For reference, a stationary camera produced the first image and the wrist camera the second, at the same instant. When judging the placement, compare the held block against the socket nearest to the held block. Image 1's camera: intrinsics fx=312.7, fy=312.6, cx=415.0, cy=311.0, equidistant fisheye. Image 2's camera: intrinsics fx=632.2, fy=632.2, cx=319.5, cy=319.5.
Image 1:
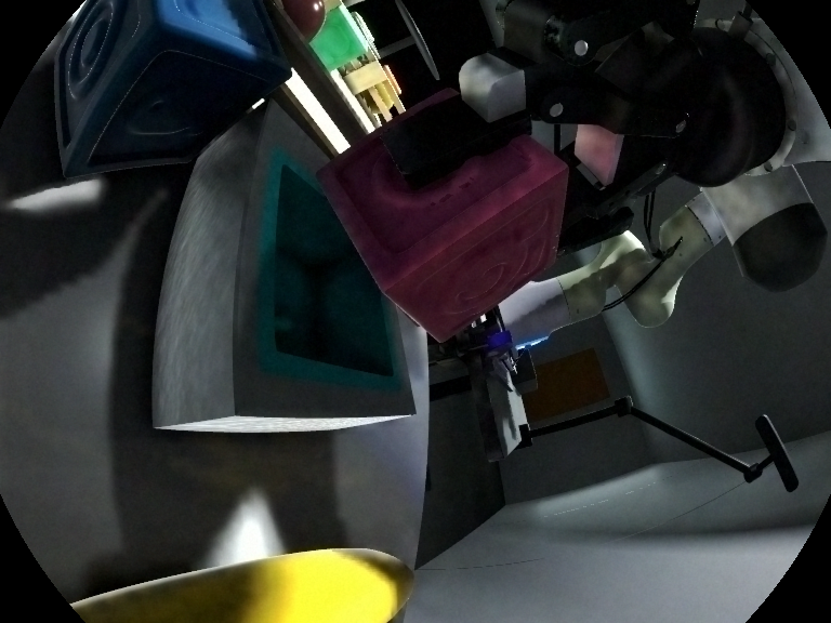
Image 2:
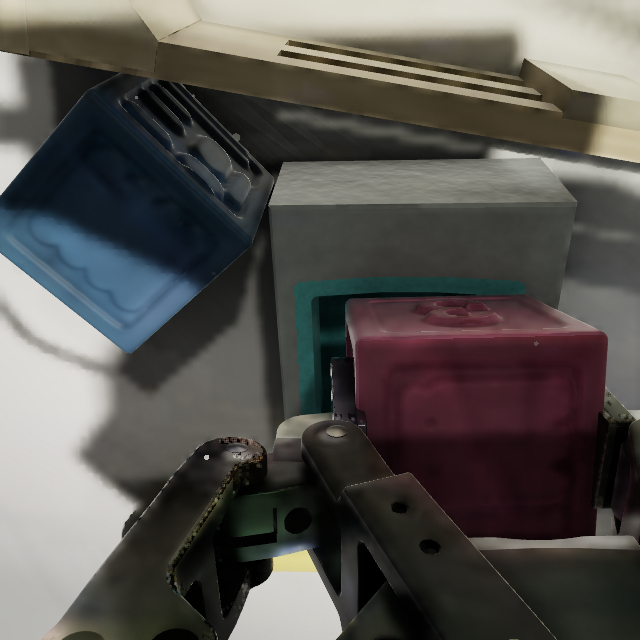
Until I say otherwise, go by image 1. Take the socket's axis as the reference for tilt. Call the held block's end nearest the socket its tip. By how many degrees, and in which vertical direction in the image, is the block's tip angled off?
14.0° down
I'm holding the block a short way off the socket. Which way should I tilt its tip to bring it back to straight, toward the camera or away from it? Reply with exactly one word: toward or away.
away
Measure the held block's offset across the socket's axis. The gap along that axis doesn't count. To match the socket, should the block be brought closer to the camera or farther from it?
Closer
